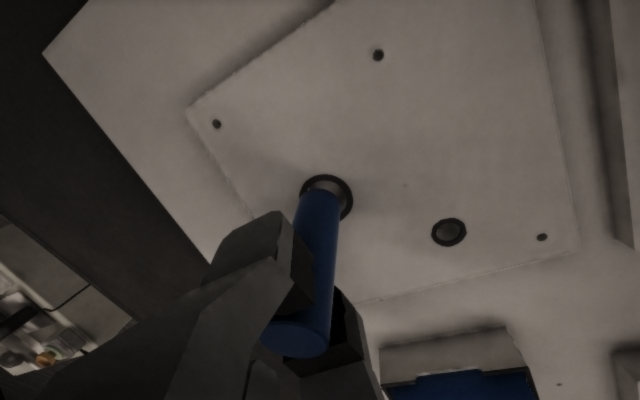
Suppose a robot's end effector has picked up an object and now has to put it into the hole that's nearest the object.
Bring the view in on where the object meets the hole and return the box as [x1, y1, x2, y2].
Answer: [230, 150, 480, 400]
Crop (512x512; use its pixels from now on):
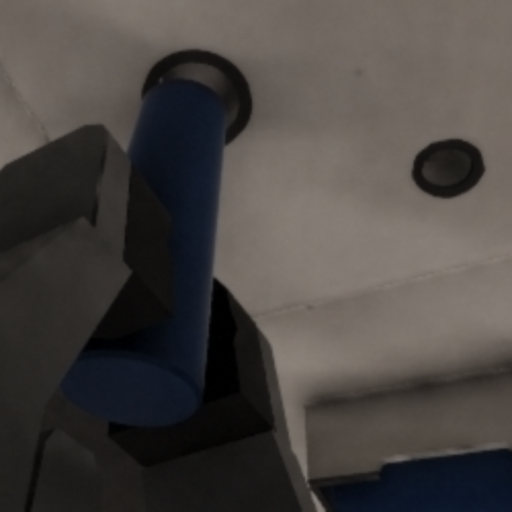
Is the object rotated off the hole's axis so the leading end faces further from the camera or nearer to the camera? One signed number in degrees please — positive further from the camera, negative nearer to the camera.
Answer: -8.9
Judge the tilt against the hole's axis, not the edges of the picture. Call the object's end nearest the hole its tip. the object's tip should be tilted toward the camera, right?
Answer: no
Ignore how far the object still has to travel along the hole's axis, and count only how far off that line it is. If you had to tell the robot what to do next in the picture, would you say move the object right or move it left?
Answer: I'd say move it right.
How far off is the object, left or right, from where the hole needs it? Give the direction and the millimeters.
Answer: 1.5 mm left
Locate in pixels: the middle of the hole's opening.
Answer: (195, 102)
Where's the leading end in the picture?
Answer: (183, 113)
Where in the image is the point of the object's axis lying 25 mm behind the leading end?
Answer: (163, 214)
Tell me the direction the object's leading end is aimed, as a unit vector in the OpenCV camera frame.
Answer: [0.12, -0.58, 0.81]
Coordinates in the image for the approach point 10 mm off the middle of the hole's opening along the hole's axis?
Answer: (187, 126)
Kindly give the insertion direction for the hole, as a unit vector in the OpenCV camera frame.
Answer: [0.17, -0.43, 0.89]
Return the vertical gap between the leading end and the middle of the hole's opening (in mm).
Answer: 5.4
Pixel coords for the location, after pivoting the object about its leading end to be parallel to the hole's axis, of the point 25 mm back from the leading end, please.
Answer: (154, 190)
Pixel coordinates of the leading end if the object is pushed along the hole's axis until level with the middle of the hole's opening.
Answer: (188, 101)
